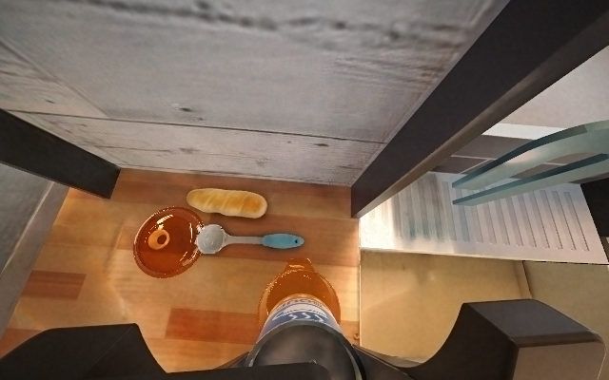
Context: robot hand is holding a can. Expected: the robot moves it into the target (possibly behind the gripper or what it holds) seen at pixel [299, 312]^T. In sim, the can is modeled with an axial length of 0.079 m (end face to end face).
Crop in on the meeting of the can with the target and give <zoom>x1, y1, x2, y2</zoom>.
<zoom>220, 210, 390, 380</zoom>
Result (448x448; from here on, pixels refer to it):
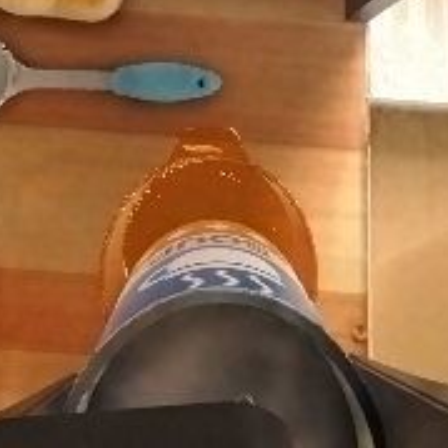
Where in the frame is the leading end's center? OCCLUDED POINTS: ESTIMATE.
(212, 327)
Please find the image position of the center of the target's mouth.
(209, 270)
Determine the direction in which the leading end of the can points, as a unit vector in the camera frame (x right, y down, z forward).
[-0.04, 0.31, 0.95]
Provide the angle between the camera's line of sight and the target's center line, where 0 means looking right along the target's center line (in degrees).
15.1°
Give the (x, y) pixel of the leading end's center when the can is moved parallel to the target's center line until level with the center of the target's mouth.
(211, 302)
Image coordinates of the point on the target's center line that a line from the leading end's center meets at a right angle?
(210, 291)
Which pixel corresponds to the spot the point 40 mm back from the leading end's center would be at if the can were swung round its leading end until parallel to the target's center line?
(215, 390)
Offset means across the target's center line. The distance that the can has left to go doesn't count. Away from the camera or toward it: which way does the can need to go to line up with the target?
toward
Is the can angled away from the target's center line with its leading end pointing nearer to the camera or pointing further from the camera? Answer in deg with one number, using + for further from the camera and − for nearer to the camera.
0.6
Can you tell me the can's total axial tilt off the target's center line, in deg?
0.6°
